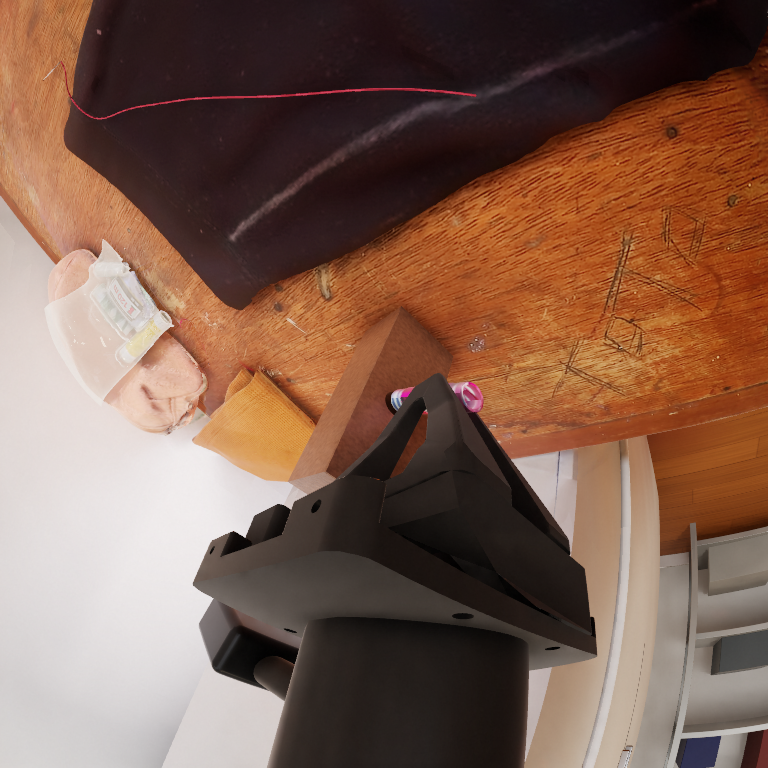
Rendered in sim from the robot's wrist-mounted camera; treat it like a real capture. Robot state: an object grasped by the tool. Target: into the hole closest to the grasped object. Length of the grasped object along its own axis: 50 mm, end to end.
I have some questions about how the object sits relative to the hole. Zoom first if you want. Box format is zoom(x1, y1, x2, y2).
zoom(370, 310, 510, 450)
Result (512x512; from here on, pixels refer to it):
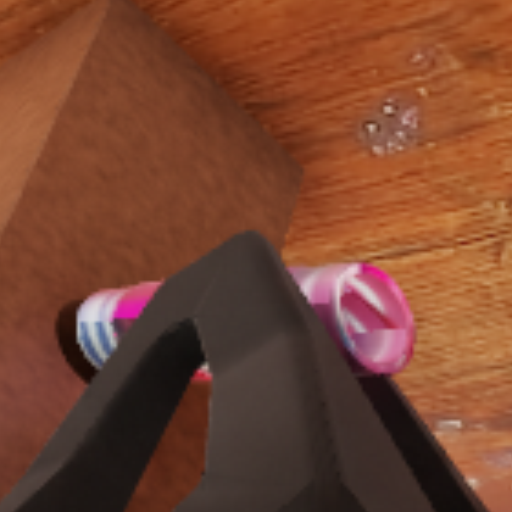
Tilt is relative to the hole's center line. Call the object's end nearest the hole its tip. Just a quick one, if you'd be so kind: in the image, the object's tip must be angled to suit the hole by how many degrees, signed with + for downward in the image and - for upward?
+11°
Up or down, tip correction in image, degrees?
Down 11°
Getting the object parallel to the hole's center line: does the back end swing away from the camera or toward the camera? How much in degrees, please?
Away, 16 degrees
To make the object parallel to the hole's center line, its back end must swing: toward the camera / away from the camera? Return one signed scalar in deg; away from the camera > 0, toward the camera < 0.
+16
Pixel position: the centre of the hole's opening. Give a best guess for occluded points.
[99, 346]
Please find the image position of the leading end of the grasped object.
[115, 334]
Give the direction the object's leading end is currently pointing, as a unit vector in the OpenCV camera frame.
[-0.49, 0.07, 0.87]
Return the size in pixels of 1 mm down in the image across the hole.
7.5
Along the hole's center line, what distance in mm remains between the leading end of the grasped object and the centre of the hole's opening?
4 mm
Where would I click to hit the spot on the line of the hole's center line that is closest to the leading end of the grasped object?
[119, 337]
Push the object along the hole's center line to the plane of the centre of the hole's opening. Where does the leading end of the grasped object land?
[95, 343]
